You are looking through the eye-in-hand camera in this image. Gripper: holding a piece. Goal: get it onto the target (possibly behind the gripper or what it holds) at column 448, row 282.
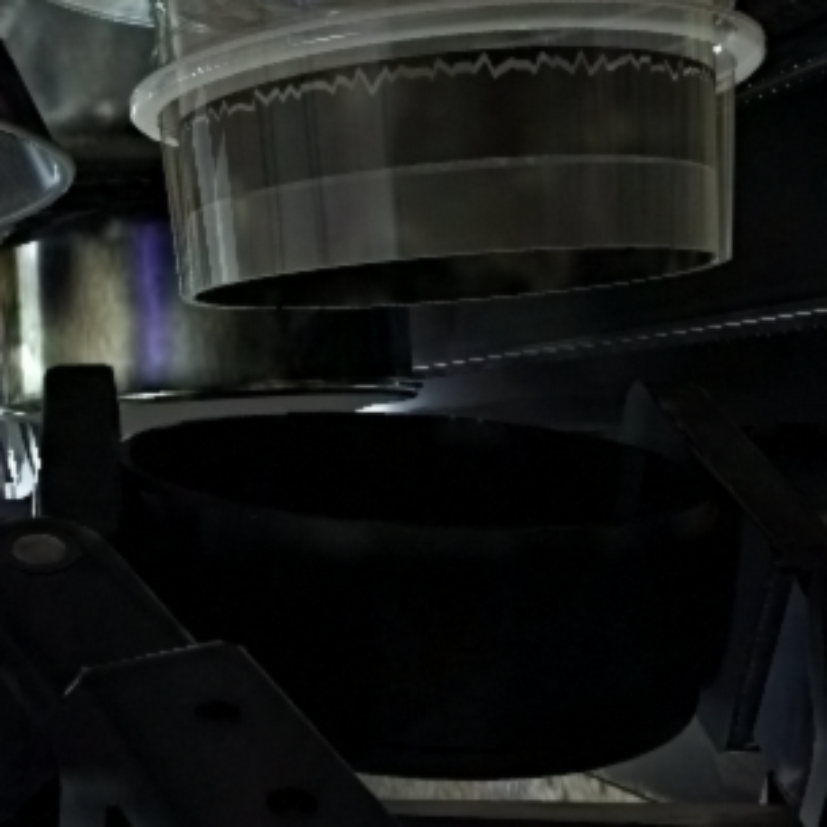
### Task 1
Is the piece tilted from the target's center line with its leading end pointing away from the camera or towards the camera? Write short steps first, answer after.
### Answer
If it were straight, the piece would be seen about 91° from end-on
It's seen about 101° from end-on
Its back end leans 101 - 91 = 10° away from the camera, so its leading end points towards the camera
Final answer: Towards
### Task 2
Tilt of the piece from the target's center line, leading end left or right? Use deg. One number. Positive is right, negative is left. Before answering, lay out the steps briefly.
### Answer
Leading end at (406, 460)
20 mm back along its center line: (393, 667)
If it were straight, that would be at (419, 676)
The difference has a component of 26.3 px left
At about 10.83 px/mm, that's 26.3 / 10.83 = 2.4 mm
Its back end leans asin(2.4 / 20) = 7° that way, so its leading end points right
Final answer: +7
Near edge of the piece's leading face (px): (397, 528)
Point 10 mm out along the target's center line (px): (454, 391)
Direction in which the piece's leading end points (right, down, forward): [0.03, -0.98, -0.18]
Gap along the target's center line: 16.0 mm
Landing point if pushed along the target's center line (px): (396, 287)
